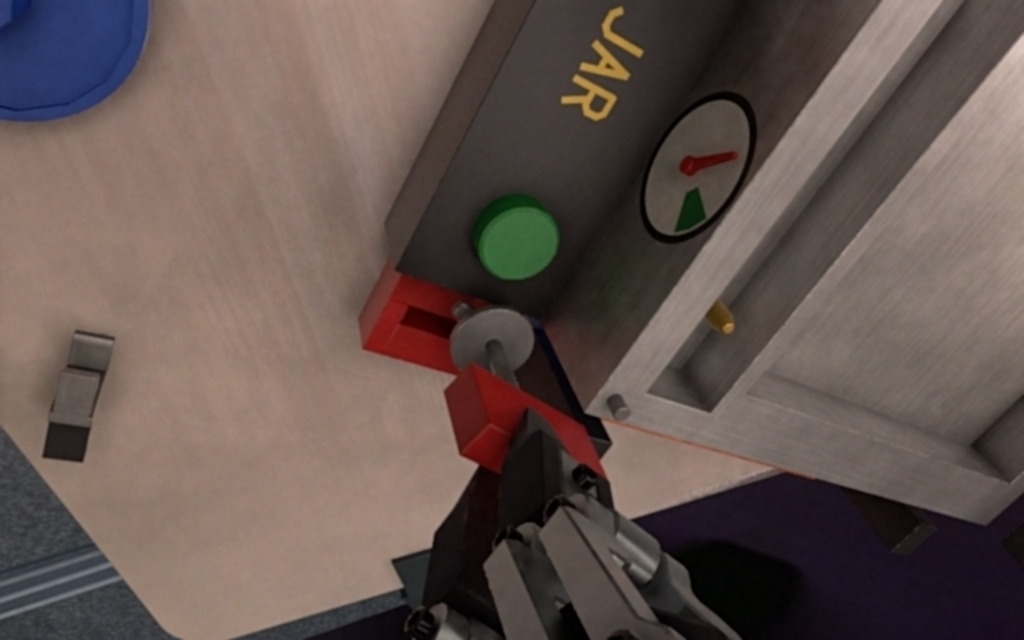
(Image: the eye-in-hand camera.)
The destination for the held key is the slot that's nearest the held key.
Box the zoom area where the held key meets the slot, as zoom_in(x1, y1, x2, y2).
zoom_in(300, 180, 590, 470)
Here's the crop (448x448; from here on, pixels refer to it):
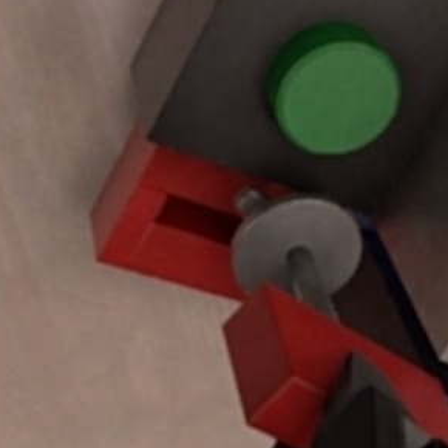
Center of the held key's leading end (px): (282, 213)
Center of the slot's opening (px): (217, 225)
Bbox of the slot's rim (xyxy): [154, 194, 278, 255]
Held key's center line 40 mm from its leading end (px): (328, 338)
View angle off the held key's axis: 37°
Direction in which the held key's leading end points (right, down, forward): [-0.24, -0.56, 0.79]
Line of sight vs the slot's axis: 37°
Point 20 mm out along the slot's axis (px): (233, 281)
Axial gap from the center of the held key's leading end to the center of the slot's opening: 14 mm
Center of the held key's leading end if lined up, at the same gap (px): (228, 265)
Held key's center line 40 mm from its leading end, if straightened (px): (330, 339)
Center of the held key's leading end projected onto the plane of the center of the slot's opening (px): (268, 175)
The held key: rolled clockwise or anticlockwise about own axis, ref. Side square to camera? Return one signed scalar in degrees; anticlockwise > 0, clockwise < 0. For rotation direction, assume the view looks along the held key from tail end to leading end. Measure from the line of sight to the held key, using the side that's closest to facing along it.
32
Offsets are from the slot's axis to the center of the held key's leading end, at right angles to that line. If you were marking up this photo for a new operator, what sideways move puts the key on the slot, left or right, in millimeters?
Left, 14 mm
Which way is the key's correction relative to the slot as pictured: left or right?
Left
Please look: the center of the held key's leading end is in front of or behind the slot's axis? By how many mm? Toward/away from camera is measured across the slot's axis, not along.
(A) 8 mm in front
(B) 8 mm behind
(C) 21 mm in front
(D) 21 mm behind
A
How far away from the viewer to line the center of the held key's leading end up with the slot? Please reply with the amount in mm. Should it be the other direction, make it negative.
8
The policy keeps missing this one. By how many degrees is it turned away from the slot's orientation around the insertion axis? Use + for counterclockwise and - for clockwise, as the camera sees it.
-13°
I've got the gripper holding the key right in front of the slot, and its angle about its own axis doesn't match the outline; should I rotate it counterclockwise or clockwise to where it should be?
Rotate it 13° counterclockwise.
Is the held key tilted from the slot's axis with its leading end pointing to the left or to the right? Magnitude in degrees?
0°
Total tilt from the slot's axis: 1°
